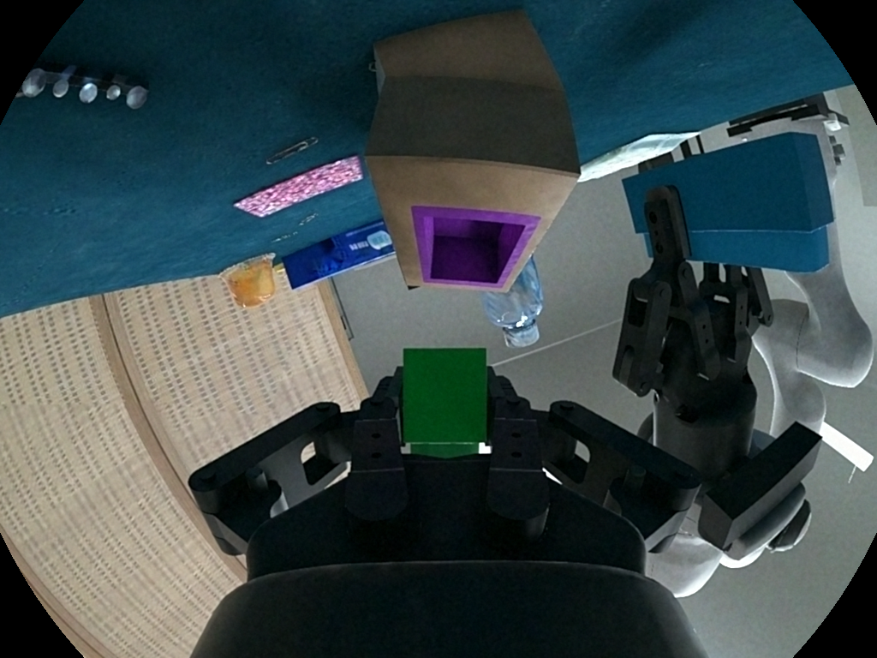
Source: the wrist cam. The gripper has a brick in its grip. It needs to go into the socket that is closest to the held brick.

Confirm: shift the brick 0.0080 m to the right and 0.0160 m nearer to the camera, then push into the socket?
No. Tilt the brick's back end 4° to the left and 6° nearer to the camera, pivoting on its leading end. Then make that move, and slide it straight in.
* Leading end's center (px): (444, 349)
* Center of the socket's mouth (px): (468, 256)
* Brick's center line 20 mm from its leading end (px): (444, 393)
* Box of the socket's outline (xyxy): [423, 216, 526, 283]
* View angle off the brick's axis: 89°
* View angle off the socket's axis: 67°
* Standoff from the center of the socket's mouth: 0.0391 m
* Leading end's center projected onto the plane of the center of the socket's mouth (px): (450, 268)
